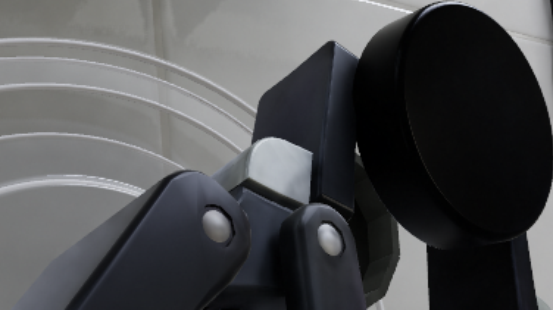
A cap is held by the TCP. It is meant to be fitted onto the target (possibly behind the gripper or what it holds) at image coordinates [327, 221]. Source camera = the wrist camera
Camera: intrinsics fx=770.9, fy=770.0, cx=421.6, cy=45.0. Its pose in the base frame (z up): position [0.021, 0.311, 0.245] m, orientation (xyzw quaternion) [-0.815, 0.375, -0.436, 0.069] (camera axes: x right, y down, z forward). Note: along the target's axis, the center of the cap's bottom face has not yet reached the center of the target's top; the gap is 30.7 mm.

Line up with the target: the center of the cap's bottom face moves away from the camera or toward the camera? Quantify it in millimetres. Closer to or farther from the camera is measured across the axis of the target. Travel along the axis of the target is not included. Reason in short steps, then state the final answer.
Leading end at [437, 130], target at [327, 221]
Gap along the axis ≈ 30.7 mm
Pushed straight on, it lands at [342, 183]
Its miss has a component of 30.3 px away from the camera
Scale that way ≈ 3.61 px/mm
Offset = 30.3 / 3.61 = 8.4 mm
Final answer: Toward, 8.4 mm
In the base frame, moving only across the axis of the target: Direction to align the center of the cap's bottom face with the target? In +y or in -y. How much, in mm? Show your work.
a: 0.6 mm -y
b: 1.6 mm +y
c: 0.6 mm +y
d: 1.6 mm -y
Move down in the image ≈ 5.6 mm, along [-0.42, -0.91, 0.00]
Move away from the camera ≈ -8.4 mm, along [0.91, -0.42, 0.00]
y: 5.6 × -0.91 + -8.4 × -0.42 = -1.6 mm
Final answer: d
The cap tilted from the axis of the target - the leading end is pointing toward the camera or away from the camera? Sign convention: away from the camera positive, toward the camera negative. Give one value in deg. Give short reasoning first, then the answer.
Leading end at [437, 130]
10 mm back along its center line: [477, 117]
If it were straight, that would be at [474, 110]
The difference has a component of 0.4 px away from the camera
At about 3.24 px/mm, that's 0.4 / 3.24 = 0.1 mm
Its back end leans asin(0.1 / 10) = 1° that way, so its leading end points toward the camera
Final answer: -1
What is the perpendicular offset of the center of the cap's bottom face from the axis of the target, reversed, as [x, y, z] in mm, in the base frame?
[-10.0, -1.5, 0.0]
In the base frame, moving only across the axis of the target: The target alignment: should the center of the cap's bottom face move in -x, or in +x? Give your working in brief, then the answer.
Move down in the image ≈ 5.6 mm, along [-0.42, -0.91, 0.00]
Move away from the camera ≈ -8.4 mm, along [0.91, -0.42, 0.00]
x: 5.6 × -0.42 + -8.4 × 0.91 = -10.0 mm
Final answer: -x
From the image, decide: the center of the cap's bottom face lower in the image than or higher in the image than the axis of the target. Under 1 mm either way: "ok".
Higher
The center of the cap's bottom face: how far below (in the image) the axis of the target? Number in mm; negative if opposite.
-5.6
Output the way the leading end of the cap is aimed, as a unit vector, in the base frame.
[0.05, 0.14, -0.99]
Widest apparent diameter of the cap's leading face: 238 px
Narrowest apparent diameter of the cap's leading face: 148 px
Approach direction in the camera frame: [-0.66, 0.44, 0.61]
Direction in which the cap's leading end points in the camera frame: [-0.73, 0.31, 0.61]
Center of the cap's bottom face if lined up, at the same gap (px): [425, 170]
